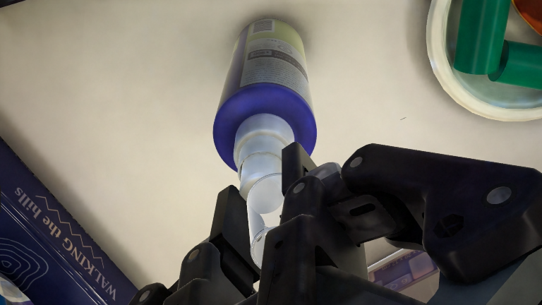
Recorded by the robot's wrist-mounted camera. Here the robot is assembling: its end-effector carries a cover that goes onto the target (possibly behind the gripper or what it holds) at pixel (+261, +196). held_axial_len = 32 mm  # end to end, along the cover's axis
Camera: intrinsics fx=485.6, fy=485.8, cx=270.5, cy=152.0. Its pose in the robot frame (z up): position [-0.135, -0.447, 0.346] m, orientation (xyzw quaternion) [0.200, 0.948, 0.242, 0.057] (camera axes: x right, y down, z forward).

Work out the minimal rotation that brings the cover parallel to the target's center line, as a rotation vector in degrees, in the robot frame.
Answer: [-5, 1, 0]
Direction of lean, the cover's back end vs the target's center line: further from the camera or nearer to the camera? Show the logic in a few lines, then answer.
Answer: Leading end at (280, 202)
10 mm back along its center line: (280, 216)
If it were straight, that would be at (280, 218)
The difference has a component of 1.8 px nearer to the camera
At about 2.25 px/mm, that's 1.8 / 2.25 = 0.8 mm
Its back end leans asin(0.8 / 10) = 5° that way, so its leading end points further from the camera
Final answer: nearer
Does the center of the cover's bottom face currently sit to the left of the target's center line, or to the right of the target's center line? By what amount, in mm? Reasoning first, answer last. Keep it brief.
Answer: Leading end at (280, 202), target at (261, 196)
Gap along the axis ≈ 3.5 mm
Pushed straight on, it lands at (280, 197)
Its miss has a component of 19.1 px to the right
Scale that way ≈ 2.59 px/mm
Offset = 19.1 / 2.59 = 7.4 mm
Final answer: 7.4 mm right
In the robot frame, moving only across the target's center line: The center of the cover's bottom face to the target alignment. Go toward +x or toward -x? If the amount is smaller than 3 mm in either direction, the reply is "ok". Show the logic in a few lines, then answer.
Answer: Move to the right ≈ -7.4 mm, along [-0.91, 0.42, 0.00]
Move further from the camera ≈ -0.2 mm, along [0.42, 0.91, 0.00]
x: -7.4 × -0.91 + -0.2 × 0.42 = 6.7 mm
Final answer: +x
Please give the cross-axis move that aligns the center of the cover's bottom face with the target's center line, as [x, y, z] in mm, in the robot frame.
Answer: [6.6, -3.3, 0.0]
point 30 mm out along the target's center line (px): (259, 247)
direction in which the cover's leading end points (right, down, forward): [0.03, -0.41, 0.91]
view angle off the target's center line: 34 degrees
